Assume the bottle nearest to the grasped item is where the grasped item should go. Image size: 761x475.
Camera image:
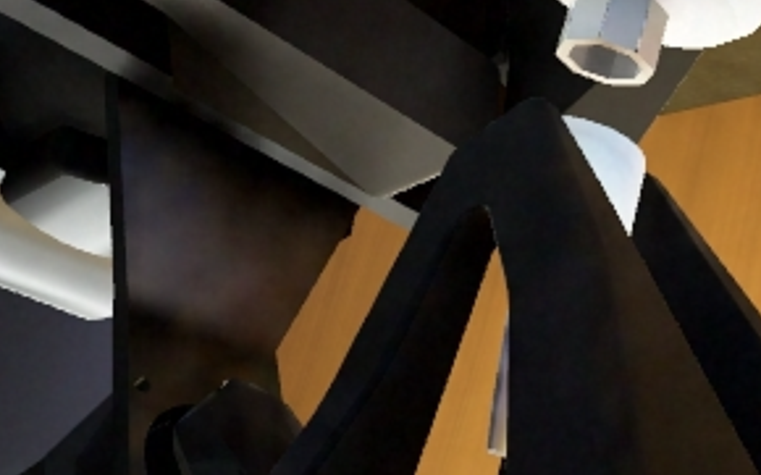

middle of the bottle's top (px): [604, 63]
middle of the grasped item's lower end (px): [577, 151]
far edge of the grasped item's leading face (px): [569, 180]
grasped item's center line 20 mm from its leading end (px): [535, 311]

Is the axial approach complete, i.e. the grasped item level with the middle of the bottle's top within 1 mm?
no
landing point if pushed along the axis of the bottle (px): [603, 64]

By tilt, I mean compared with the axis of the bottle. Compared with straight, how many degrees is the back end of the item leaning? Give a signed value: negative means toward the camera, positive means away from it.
-7°

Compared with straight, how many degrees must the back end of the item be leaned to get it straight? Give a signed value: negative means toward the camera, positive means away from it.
+7°

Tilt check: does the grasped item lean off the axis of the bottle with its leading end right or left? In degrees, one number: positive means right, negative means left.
-2

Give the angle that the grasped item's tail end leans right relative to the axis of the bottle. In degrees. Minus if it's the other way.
2

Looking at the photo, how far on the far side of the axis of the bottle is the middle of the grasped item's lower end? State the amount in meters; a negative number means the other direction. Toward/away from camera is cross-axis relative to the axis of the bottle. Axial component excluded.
0.0006

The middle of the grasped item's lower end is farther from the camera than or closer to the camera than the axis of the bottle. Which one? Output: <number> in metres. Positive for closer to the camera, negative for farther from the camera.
-0.0006
